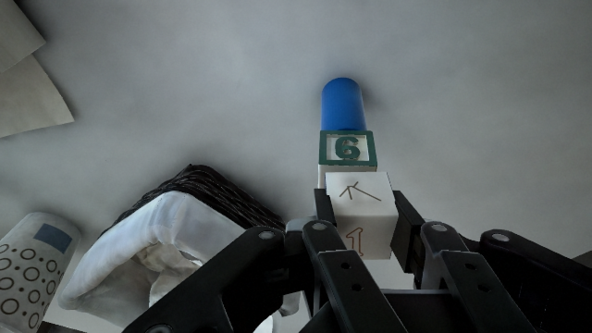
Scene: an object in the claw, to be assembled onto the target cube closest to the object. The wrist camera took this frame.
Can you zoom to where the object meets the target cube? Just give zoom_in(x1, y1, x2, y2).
zoom_in(290, 150, 410, 270)
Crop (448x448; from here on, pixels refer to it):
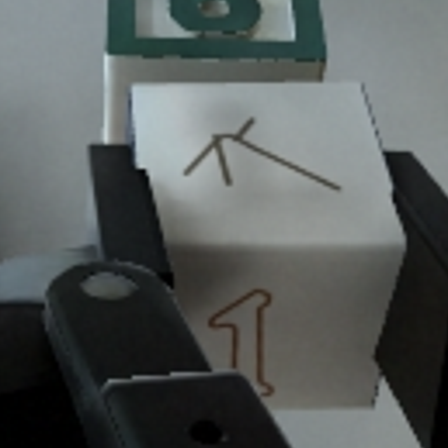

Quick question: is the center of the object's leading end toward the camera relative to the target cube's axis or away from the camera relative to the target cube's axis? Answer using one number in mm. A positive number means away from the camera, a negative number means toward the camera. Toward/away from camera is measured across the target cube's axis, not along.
-0.2

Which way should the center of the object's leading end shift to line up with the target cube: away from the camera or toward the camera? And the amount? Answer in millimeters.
Away, 0.2 mm

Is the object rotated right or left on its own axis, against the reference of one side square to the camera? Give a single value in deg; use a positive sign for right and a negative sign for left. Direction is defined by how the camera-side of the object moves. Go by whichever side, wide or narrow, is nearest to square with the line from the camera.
13

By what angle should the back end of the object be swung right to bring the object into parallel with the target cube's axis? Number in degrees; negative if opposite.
-5

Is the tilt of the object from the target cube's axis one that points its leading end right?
No

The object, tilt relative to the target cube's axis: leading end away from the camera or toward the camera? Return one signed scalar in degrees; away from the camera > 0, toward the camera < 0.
5

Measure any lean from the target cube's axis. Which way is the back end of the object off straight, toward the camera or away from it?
Toward the camera, by 5°.
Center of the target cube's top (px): (208, 137)
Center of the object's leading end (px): (234, 164)
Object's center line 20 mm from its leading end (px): (256, 270)
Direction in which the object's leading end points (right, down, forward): [0.00, -0.61, 0.80]
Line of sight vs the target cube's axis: 46°
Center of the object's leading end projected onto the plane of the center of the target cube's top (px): (232, 135)
